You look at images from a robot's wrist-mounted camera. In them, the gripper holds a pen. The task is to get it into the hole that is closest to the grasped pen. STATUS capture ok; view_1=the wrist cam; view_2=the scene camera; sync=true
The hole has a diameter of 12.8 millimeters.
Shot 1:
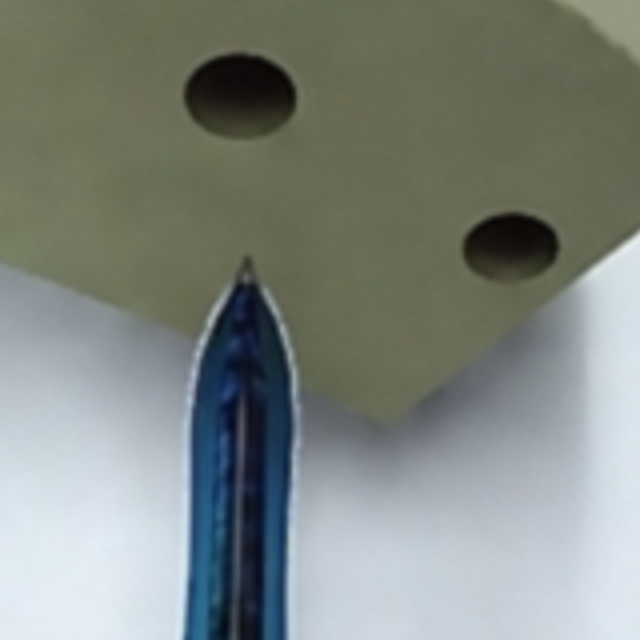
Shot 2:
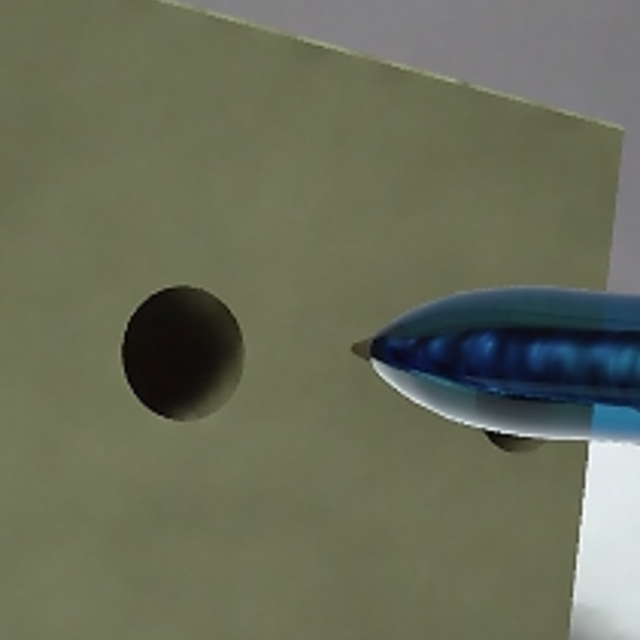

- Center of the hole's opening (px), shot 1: [240, 98]
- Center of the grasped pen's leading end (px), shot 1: [247, 255]
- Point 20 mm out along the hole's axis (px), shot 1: [234, 206]
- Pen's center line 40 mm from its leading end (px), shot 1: [235, 618]
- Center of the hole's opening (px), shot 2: [185, 354]
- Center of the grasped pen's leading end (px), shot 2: [351, 348]
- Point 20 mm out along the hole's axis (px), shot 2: [288, 354]
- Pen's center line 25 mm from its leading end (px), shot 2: [575, 364]
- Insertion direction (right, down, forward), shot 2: [-0.52, -0.10, 0.85]
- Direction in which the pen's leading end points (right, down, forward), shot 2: [-0.54, -0.14, 0.83]
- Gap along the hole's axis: 27.3 mm
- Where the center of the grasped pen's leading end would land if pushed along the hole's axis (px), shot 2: [199, 349]
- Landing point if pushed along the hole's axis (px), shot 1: [254, 99]
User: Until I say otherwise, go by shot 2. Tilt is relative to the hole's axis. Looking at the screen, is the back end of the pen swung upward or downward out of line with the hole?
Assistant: downward
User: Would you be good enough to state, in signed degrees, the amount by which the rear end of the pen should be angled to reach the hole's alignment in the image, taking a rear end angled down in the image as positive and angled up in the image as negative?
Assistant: -2.5°
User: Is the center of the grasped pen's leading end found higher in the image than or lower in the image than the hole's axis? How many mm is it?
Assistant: Higher, 0.5 mm
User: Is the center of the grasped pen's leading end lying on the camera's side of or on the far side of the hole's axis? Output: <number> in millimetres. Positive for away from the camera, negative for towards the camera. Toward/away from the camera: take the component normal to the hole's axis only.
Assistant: 1.5
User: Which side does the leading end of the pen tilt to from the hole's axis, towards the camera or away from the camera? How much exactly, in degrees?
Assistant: Towards, 1.7°
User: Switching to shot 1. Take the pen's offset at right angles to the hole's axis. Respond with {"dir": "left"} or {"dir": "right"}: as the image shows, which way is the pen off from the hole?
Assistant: {"dir": "right"}
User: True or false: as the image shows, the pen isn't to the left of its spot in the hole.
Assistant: True
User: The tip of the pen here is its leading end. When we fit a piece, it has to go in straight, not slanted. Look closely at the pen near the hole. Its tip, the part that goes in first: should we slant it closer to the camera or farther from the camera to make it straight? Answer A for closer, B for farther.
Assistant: B
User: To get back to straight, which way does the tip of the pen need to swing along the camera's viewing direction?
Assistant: Away from the camera
